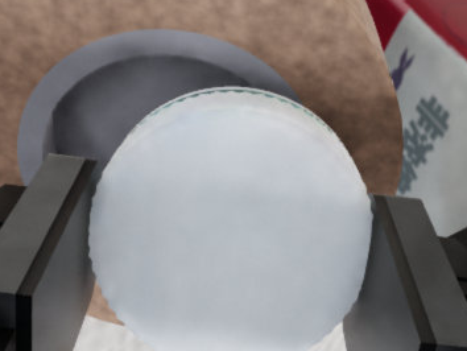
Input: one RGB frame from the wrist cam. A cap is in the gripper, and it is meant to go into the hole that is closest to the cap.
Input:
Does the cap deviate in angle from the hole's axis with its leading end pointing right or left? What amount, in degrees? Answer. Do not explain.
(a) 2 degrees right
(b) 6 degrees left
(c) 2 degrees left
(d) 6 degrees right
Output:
a

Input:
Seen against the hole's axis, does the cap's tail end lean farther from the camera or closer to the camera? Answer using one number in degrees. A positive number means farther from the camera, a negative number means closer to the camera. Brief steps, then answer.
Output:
If it were straight, the cap would be seen about 37° from end-on
It's seen about 18° from end-on
Its tail end leans 37 - 18 = 19° closer to the camera, so its leading end points farther from the camera
Answer: -19
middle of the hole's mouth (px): [168, 169]
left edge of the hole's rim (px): [41, 158]
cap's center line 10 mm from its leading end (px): [231, 239]
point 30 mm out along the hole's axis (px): [150, 298]
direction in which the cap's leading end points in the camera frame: [0.02, -0.30, 0.95]
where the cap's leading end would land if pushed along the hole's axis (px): [233, 170]
